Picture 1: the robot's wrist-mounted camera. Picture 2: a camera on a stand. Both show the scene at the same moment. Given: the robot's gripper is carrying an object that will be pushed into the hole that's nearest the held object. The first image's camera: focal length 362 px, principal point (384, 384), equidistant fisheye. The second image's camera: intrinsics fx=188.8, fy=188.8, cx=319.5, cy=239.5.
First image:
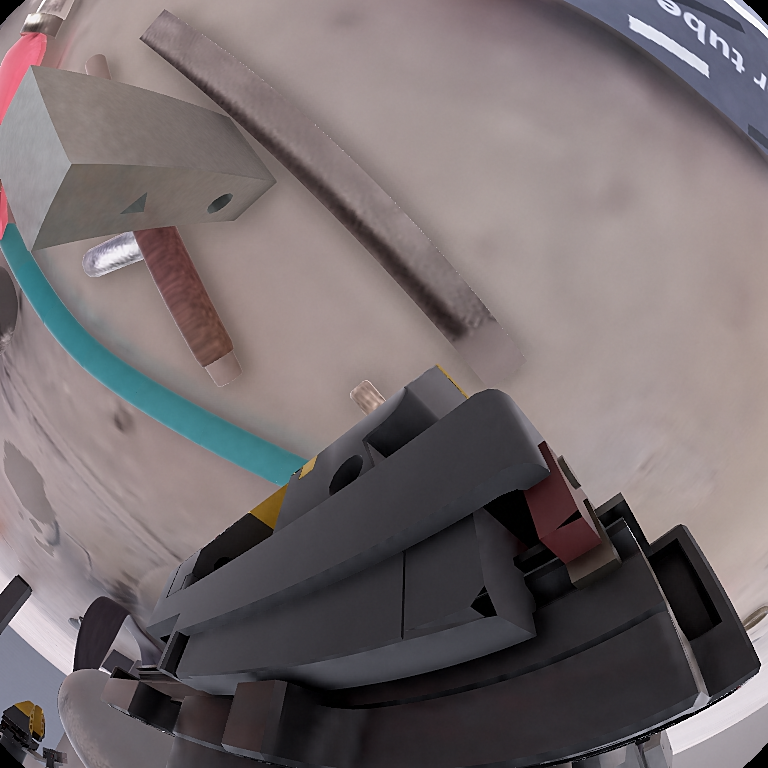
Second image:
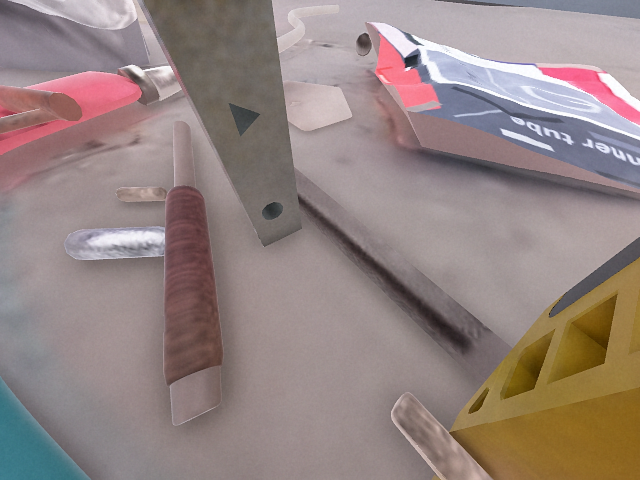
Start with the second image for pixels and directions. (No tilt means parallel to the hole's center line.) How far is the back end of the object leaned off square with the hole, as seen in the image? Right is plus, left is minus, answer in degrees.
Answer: 12°

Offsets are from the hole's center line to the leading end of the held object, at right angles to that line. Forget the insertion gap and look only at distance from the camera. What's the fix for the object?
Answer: Move it toward the camera.

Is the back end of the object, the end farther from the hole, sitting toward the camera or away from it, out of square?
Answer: Toward the camera
